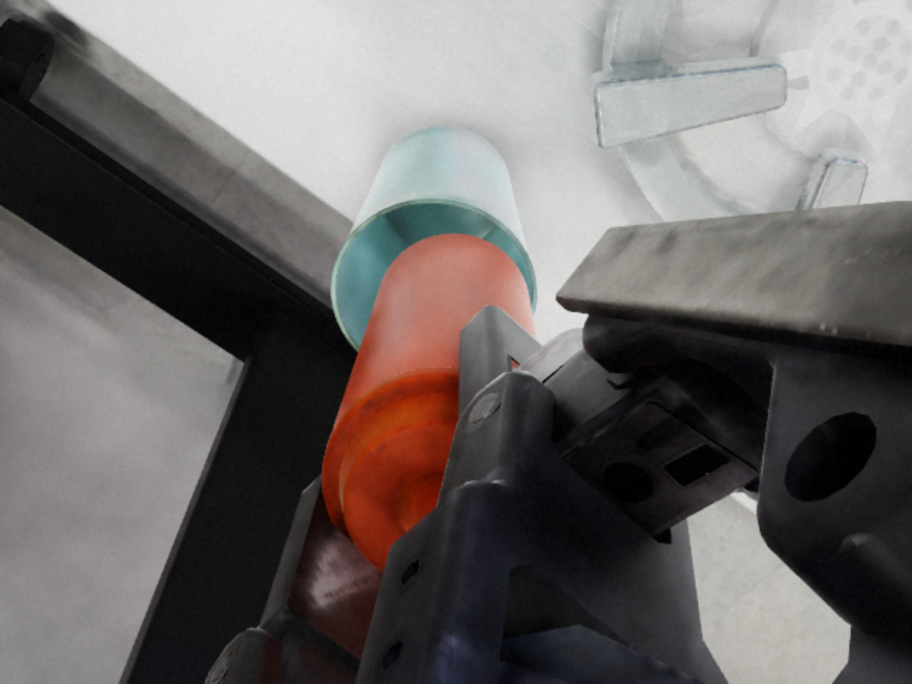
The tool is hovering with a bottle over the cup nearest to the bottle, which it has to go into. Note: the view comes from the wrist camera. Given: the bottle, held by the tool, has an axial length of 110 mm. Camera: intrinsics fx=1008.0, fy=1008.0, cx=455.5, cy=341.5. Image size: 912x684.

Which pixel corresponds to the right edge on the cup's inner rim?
(532, 302)

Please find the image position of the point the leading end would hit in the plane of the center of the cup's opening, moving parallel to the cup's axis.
(454, 296)

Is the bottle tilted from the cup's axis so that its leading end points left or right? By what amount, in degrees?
1° right

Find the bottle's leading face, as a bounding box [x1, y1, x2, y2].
[377, 232, 529, 376]

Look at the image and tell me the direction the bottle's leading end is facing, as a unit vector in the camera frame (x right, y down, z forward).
[0.02, -0.34, 0.94]

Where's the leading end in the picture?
(453, 306)

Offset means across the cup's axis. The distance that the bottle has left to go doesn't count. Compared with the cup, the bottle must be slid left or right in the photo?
Left

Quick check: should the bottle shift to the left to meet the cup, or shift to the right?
It should shift to the left.

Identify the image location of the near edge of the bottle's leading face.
(458, 232)

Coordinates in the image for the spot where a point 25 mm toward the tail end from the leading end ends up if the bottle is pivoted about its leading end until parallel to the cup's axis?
(450, 363)

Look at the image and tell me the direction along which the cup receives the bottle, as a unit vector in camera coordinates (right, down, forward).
[0.02, -0.49, 0.87]

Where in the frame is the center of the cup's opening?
(433, 296)

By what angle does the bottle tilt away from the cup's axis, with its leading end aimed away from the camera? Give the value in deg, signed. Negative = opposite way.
9
